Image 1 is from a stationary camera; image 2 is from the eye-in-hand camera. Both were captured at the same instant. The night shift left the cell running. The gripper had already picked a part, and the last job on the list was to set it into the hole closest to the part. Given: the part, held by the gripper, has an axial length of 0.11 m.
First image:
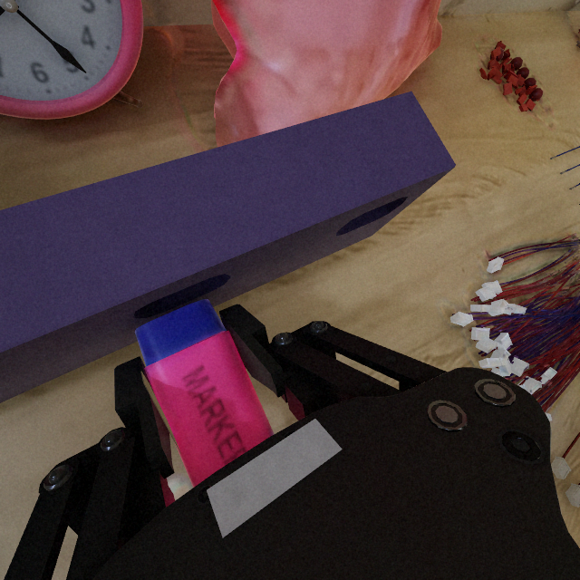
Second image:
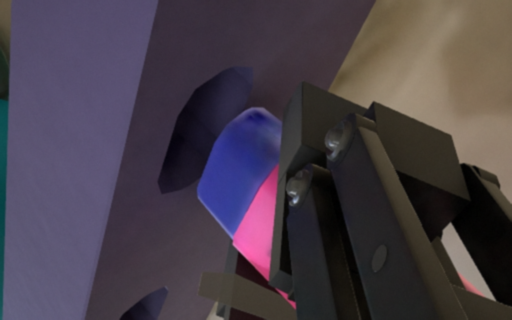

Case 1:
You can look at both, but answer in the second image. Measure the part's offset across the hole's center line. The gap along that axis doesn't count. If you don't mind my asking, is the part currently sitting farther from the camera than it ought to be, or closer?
farther
